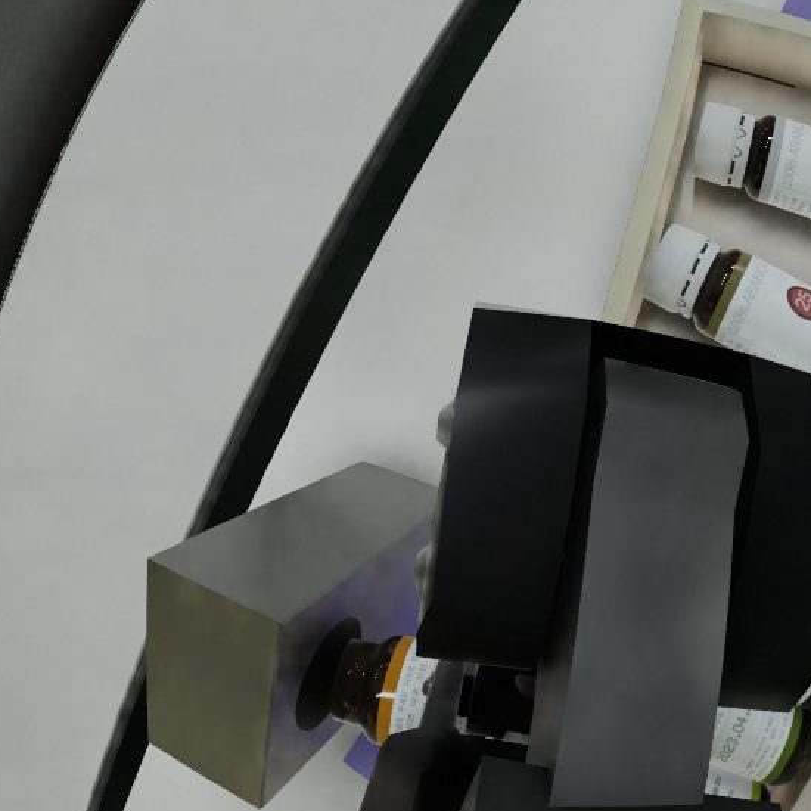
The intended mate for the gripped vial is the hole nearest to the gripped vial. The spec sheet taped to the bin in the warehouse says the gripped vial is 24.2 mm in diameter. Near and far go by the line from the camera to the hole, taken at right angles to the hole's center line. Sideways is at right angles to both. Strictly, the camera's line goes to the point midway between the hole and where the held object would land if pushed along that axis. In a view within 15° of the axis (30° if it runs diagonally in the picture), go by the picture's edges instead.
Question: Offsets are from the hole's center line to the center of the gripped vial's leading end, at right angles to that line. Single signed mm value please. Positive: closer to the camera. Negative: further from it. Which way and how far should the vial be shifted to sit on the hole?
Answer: 2.5
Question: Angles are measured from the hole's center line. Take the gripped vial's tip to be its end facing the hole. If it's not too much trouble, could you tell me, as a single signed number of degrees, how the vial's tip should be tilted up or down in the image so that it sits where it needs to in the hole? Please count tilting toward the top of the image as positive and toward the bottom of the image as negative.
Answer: +11°
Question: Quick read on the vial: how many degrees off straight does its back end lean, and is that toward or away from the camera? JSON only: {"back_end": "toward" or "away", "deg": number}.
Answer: {"back_end": "away", "deg": 3}
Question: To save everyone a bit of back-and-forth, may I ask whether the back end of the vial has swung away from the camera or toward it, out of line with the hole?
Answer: Away
